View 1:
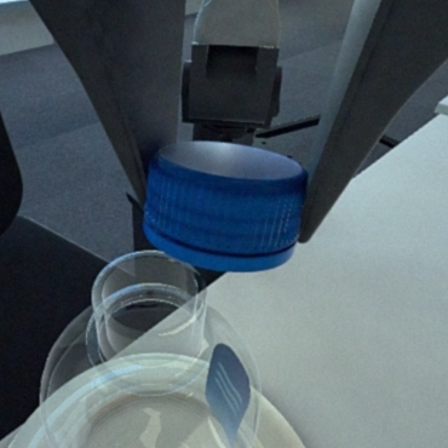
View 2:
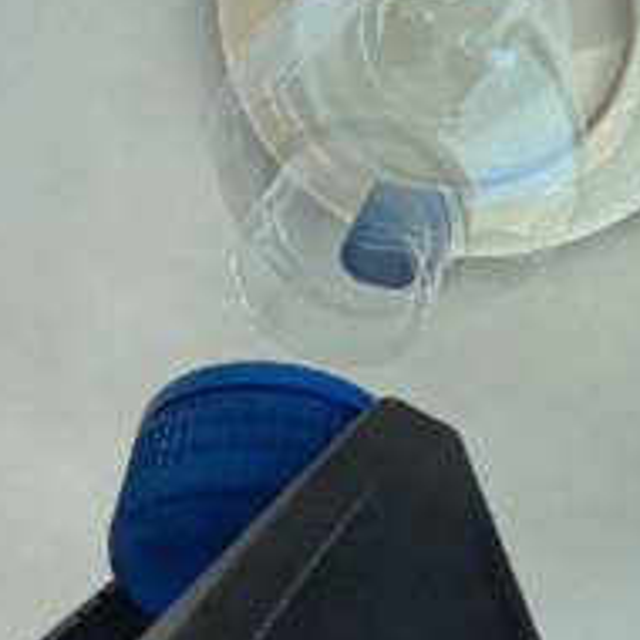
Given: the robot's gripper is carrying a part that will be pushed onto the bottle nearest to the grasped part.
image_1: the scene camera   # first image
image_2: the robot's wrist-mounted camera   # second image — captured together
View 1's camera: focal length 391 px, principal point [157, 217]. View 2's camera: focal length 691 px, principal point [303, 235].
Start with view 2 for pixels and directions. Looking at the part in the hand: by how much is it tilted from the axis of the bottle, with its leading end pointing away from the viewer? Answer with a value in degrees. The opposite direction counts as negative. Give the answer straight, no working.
-6

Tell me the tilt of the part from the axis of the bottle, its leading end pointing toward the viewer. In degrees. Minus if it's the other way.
6

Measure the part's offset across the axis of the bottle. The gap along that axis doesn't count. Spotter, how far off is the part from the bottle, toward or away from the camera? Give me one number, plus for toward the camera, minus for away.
-15 mm

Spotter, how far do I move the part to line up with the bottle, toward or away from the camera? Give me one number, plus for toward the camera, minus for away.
+15 mm

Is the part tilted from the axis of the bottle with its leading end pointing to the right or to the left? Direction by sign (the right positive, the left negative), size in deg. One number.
-15

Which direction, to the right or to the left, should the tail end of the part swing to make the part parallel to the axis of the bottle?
Left
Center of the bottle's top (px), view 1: [149, 289]
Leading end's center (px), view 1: [217, 233]
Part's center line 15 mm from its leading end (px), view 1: [228, 165]
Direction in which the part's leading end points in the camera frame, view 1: [-0.09, 0.91, 0.40]
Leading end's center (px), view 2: [273, 447]
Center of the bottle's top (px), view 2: [327, 284]
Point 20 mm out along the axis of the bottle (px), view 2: [276, 387]
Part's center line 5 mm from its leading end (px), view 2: [268, 486]
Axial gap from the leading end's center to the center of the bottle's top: 14 mm
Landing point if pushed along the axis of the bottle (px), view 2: [307, 372]
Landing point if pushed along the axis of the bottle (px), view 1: [211, 278]

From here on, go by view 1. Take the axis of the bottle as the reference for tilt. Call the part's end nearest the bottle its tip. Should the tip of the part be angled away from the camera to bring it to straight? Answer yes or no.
yes

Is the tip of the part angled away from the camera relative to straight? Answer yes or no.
no
